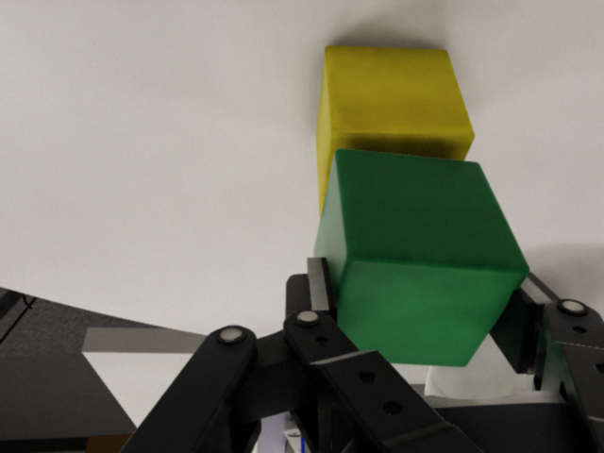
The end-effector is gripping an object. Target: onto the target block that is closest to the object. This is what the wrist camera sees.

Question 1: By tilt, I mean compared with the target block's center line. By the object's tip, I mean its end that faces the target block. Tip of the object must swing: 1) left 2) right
2
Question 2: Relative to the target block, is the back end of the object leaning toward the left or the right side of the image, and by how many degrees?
Toward the right side, 3 degrees
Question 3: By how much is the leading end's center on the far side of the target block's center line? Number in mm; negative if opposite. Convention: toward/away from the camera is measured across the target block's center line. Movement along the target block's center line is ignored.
+3
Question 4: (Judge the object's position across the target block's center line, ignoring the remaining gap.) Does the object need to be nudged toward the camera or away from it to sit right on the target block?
Toward it
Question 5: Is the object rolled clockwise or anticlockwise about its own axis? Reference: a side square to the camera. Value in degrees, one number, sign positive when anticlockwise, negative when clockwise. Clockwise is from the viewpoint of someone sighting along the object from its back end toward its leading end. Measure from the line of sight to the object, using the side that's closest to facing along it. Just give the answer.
-24
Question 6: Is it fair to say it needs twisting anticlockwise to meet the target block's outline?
Yes
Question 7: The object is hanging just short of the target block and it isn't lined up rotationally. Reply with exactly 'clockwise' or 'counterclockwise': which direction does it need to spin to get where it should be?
counterclockwise
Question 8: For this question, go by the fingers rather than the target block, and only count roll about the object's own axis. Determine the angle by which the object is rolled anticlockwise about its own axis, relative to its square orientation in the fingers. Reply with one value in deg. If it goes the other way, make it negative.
-9
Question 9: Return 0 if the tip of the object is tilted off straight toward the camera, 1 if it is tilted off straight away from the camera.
1
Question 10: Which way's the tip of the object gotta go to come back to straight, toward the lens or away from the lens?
Toward
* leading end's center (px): (390, 208)
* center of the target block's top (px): (390, 183)
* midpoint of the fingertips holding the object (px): (396, 281)
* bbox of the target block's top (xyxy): [319, 131, 477, 224]
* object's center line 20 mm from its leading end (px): (399, 248)
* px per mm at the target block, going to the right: 2.7
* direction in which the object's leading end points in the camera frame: [-0.02, -0.68, 0.73]
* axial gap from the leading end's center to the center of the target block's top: 9 mm
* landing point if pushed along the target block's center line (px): (386, 189)
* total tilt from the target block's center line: 10°
